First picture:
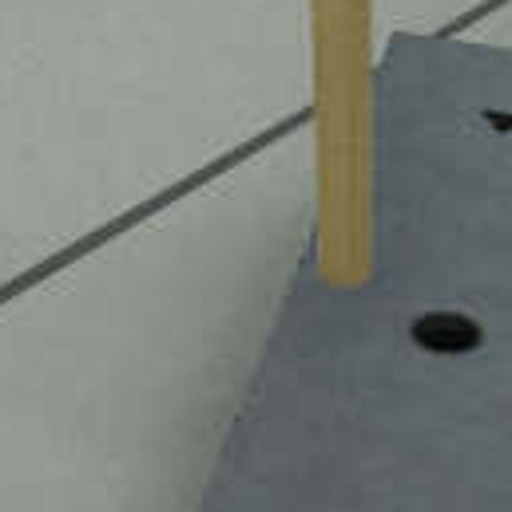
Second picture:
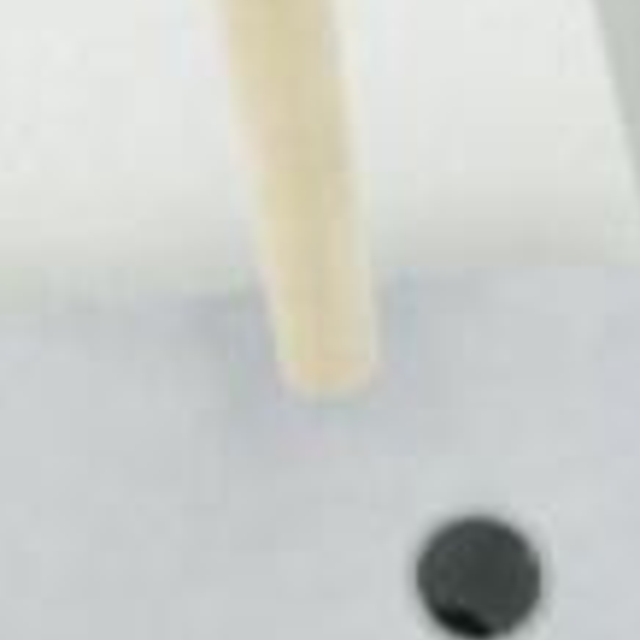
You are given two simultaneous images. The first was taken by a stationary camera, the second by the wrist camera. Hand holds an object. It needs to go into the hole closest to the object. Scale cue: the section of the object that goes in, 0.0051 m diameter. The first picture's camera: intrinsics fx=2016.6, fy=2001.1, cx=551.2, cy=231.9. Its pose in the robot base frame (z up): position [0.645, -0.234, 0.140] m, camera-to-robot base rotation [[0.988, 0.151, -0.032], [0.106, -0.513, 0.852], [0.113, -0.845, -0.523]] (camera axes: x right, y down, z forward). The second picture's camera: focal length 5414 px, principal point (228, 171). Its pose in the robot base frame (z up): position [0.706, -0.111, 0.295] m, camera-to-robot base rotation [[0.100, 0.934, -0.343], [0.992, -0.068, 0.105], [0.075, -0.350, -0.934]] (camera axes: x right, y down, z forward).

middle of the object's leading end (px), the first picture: (345, 274)
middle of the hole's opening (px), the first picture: (446, 332)
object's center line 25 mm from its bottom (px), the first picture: (342, 54)
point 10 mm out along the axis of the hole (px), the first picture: (455, 248)
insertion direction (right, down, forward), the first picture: [-0.11, 0.84, 0.52]
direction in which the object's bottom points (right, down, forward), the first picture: [-0.05, 0.77, 0.64]
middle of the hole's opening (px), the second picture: (479, 578)
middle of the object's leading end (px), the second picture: (329, 356)
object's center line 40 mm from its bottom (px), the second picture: (280, 38)
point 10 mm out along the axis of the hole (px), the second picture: (502, 521)
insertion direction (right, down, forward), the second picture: [-0.07, 0.35, 0.93]
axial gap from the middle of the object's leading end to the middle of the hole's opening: 10.4 mm
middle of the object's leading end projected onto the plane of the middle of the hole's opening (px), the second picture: (311, 419)
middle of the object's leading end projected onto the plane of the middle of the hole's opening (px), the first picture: (339, 363)

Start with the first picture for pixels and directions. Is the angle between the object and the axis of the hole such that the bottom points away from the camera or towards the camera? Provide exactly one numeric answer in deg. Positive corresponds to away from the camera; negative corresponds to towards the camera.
+8

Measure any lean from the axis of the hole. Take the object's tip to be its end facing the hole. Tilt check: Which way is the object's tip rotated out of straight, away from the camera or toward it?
The tip is rotated 8° away from the camera.

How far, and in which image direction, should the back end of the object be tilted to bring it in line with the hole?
3° to the right

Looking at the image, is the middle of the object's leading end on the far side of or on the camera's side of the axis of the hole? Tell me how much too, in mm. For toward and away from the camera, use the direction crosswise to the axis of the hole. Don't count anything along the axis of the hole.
camera's side, 6.7 mm

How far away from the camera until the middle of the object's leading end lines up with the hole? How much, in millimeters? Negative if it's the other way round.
+6.7
